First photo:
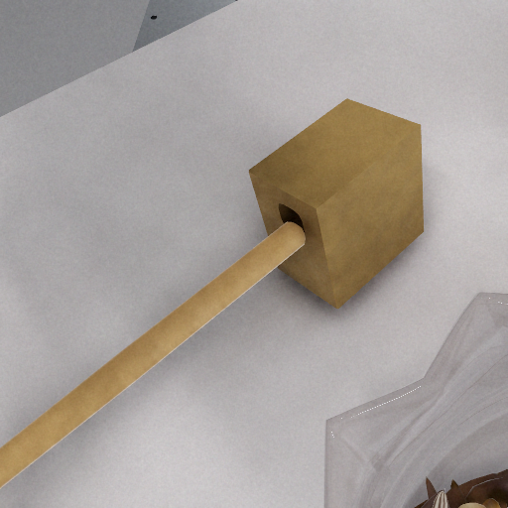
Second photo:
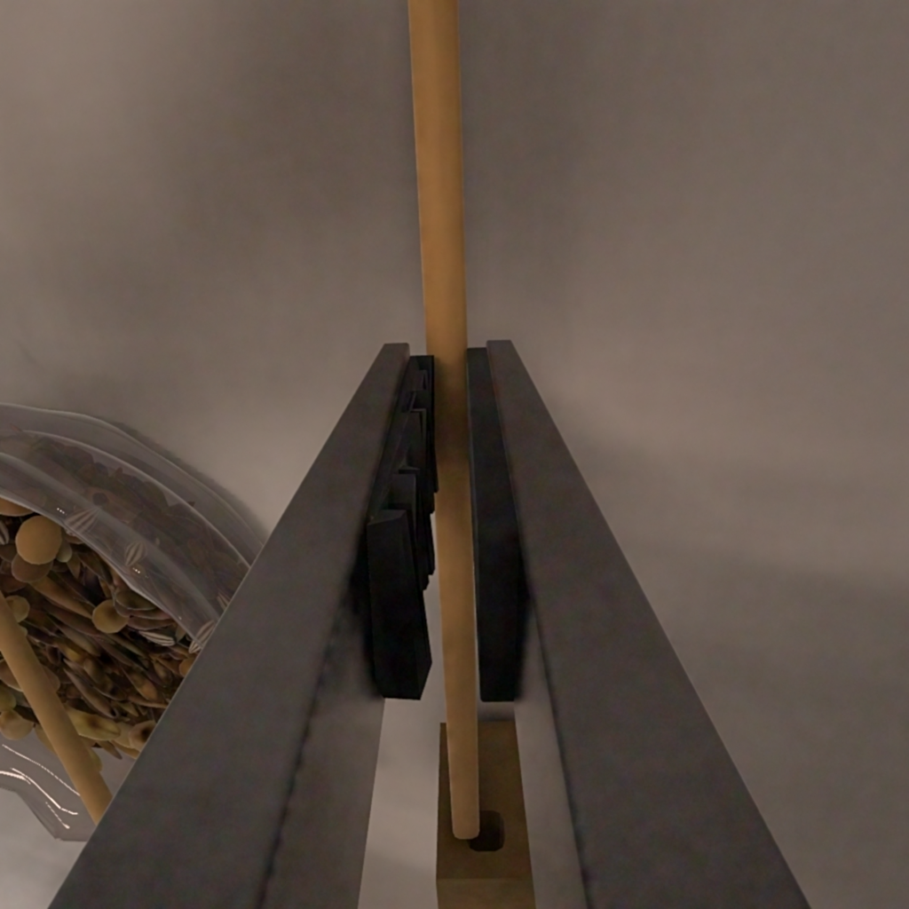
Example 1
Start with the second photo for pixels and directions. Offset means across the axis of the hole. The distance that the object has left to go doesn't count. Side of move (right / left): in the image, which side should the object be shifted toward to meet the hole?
Right
